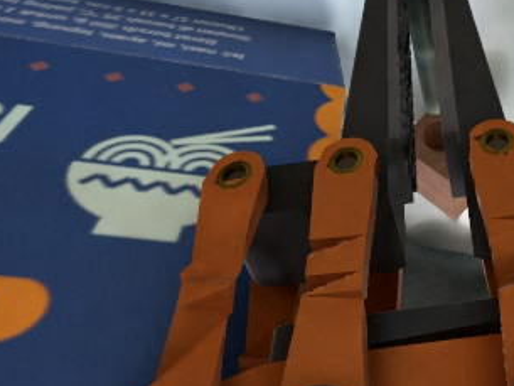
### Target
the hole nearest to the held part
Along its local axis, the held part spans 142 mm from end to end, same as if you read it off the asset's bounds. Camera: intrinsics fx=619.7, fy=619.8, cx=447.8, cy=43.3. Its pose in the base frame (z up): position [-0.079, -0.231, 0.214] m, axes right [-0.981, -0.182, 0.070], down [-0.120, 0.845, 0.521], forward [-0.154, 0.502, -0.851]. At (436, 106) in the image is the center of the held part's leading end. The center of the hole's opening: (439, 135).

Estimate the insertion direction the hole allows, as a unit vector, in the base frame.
[-0.26, 0.92, -0.31]
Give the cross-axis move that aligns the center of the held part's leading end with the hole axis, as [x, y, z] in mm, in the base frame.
[1.0, -2.0, -6.7]
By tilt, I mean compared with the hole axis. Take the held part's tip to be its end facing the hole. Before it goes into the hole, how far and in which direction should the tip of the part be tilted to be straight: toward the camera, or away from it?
4° away from the camera
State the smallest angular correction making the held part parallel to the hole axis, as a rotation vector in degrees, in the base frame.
[-4, -2, -1]
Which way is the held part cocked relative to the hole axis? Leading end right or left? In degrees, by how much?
Right, 1°
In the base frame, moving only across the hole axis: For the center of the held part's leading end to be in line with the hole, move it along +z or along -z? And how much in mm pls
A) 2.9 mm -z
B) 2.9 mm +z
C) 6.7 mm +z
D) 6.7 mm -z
D
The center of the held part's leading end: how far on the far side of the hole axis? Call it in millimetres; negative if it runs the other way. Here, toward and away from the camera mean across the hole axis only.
-7.1
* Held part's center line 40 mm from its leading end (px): (421, 18)
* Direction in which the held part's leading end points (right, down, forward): [0.09, 0.69, 0.71]
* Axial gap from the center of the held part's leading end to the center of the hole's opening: 29.6 mm
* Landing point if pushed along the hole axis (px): (442, 152)
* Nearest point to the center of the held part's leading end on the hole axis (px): (433, 89)
